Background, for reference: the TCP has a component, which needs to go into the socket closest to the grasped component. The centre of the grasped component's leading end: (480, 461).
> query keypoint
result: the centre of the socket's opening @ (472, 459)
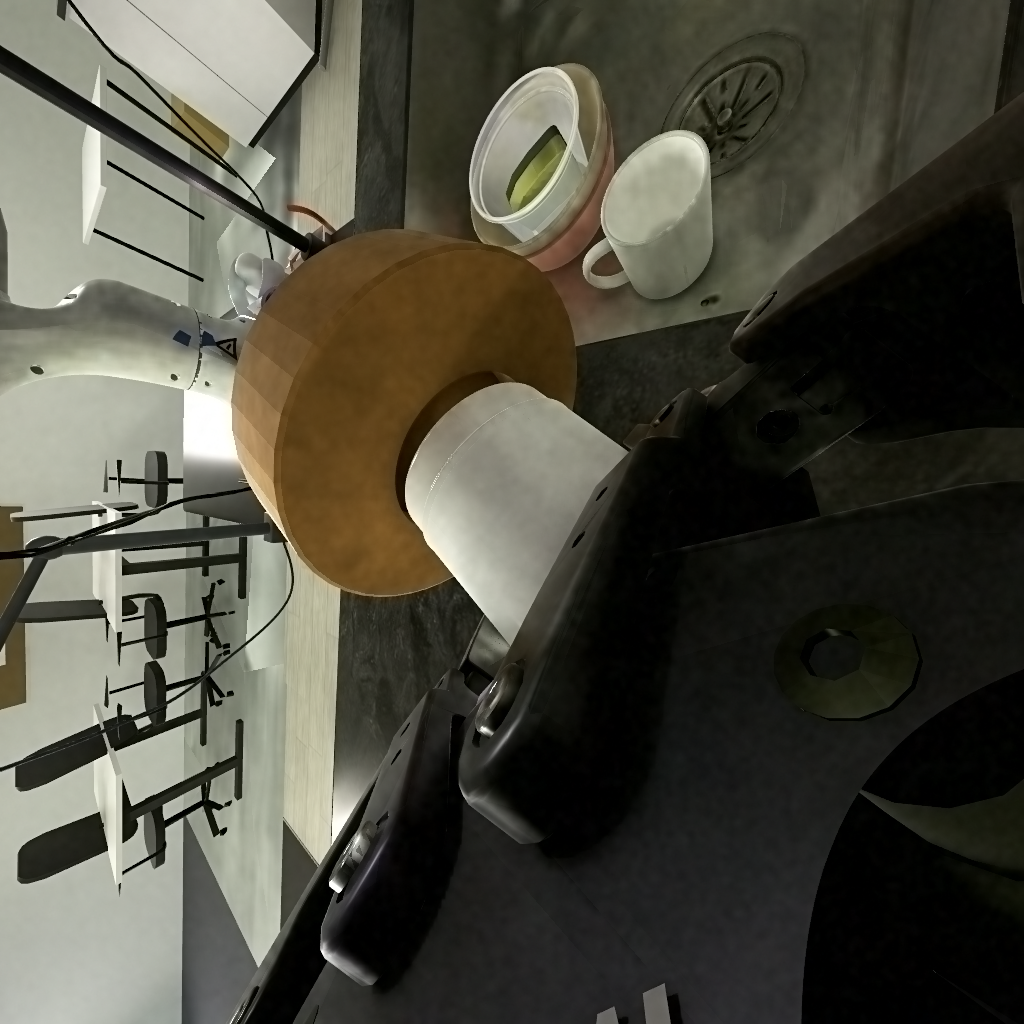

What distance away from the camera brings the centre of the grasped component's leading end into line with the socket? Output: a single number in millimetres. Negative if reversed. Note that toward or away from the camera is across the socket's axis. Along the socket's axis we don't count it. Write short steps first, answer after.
Leading end at (480, 461), socket at (472, 459)
Gap along the axis ≈ 6.7 mm
Pushed straight in, it lands at (469, 454)
Its miss has a component of 5.9 px toward the camera
Scale that way ≈ 1.59 px/mm
Offset = 5.9 / 1.59 = 3.7 mm
Answer: 3.7

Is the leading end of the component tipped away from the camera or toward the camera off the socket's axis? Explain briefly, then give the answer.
If it were straight, the component would be seen about 52° from end-on
It's seen about 56° from end-on
Its rear end leans 56 - 52 = 4° away from the camera, so its leading end points toward the camera
Answer: Toward

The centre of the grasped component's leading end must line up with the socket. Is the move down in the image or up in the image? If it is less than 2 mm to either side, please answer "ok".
ok

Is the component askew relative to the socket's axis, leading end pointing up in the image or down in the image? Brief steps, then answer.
Leading end at (480, 461)
30 mm back along its center line: (531, 510)
If it were straight, that would be at (537, 499)
The difference has a component of 12.6 px down in the image
At about 2.84 px/mm, that's 12.6 / 2.84 = 4.4 mm
Its rear end leans asin(4.4 / 30) = 8° that way, so its leading end points up in the image
Answer: Up
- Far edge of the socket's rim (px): (509, 484)
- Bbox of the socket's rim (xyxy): [395, 371, 530, 531]
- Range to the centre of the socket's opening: 14.0 cm
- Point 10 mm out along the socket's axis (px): (489, 470)
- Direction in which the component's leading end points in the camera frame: [-0.65, -0.64, 0.40]
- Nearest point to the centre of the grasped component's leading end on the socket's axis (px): (483, 467)
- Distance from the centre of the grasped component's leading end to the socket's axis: 3.9 mm
